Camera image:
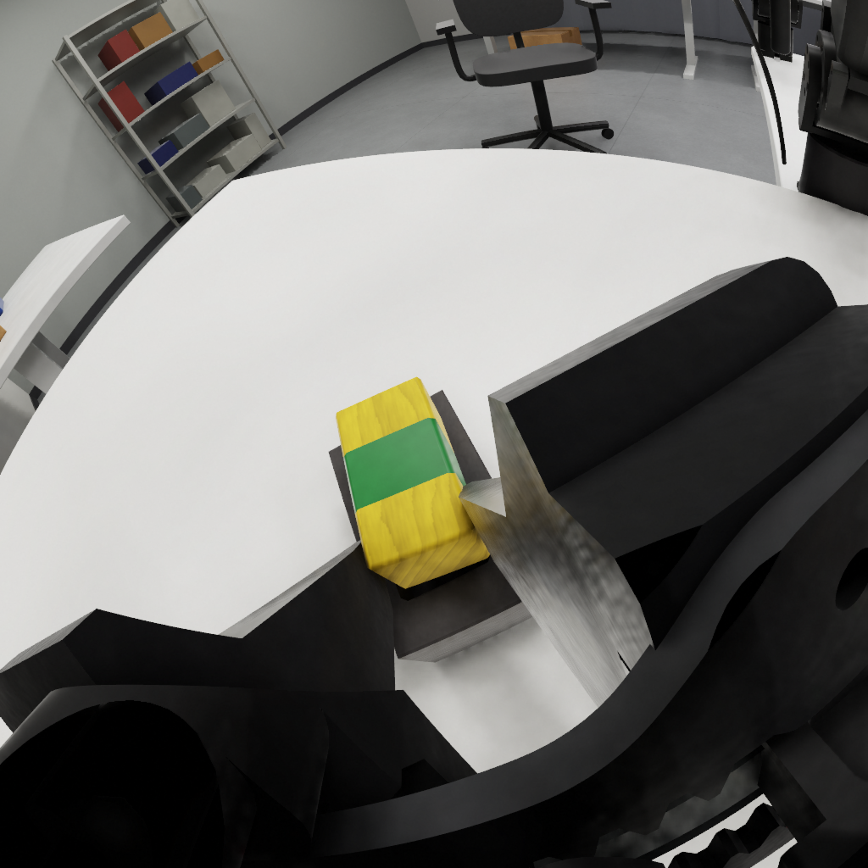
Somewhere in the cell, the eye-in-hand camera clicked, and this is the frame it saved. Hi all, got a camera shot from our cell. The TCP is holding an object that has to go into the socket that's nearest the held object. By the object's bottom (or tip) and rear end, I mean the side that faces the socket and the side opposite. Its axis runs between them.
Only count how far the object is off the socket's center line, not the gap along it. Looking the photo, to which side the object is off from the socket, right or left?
Right
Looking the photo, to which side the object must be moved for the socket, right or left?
Left
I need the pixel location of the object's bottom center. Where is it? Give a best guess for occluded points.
(422, 498)
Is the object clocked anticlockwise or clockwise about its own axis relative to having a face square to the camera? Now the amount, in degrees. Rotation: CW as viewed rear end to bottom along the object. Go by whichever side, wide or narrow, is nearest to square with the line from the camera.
clockwise, 19.7 deg
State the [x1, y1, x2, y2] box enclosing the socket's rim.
[352, 423, 493, 603]
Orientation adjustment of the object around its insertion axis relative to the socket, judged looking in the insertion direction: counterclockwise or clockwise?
counterclockwise
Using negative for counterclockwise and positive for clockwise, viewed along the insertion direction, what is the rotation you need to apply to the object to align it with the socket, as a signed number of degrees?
-5.7°
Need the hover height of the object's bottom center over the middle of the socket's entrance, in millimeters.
1 mm
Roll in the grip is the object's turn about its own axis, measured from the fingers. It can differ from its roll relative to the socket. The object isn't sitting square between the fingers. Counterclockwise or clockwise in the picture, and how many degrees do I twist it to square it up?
Counterclockwise, 5.6°
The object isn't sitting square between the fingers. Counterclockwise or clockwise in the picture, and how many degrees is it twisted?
Clockwise, 5.6°
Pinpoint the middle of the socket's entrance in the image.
(415, 507)
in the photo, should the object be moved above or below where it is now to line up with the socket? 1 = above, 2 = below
2
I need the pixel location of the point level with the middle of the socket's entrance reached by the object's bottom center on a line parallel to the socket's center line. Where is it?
(424, 499)
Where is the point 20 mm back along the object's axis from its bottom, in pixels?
(396, 466)
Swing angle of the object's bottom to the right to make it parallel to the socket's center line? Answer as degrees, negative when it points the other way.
0.8
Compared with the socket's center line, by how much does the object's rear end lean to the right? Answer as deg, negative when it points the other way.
0.8
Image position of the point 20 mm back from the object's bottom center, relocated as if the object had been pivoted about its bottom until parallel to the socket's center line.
(395, 466)
